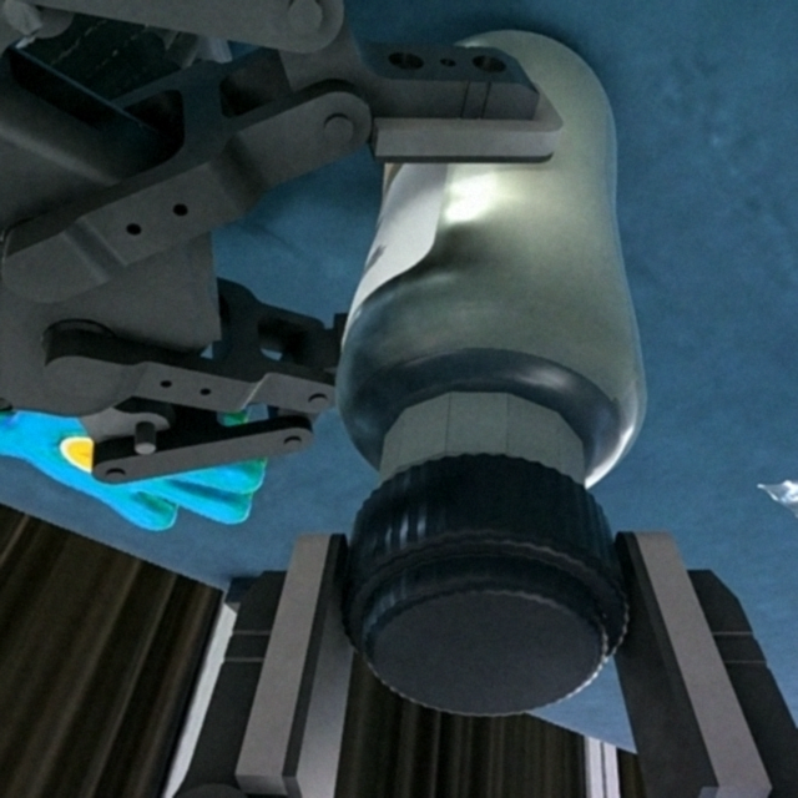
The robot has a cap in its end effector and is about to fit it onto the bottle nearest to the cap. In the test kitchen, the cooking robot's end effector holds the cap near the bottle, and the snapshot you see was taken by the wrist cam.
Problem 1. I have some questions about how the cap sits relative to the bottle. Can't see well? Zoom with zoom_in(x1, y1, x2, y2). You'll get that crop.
zoom_in(270, 320, 690, 740)
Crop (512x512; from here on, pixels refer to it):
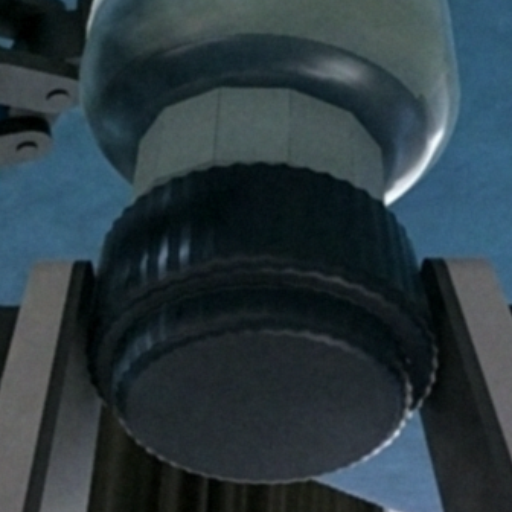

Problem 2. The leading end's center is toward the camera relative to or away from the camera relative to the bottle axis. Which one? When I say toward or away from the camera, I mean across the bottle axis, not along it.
toward

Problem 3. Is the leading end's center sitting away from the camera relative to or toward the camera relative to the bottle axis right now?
toward

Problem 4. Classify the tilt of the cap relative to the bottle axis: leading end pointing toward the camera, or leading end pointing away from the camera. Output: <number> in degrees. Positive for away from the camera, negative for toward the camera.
12

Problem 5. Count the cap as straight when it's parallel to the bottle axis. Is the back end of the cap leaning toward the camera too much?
Yes

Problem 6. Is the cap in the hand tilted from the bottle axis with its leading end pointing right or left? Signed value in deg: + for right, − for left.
-5

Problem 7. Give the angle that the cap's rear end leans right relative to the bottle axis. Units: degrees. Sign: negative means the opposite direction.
5

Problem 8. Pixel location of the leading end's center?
(253, 274)

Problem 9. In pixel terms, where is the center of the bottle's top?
(256, 233)

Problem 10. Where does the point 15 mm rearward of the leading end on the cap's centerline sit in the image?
(259, 374)

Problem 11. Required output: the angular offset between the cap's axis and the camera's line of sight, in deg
50°

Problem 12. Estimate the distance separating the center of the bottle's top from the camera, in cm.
11.5 cm

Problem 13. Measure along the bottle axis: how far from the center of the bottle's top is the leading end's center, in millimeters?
7.2 mm

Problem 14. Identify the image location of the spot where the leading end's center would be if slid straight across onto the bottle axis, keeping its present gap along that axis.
(253, 280)

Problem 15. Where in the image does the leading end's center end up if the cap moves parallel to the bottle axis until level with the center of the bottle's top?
(255, 227)
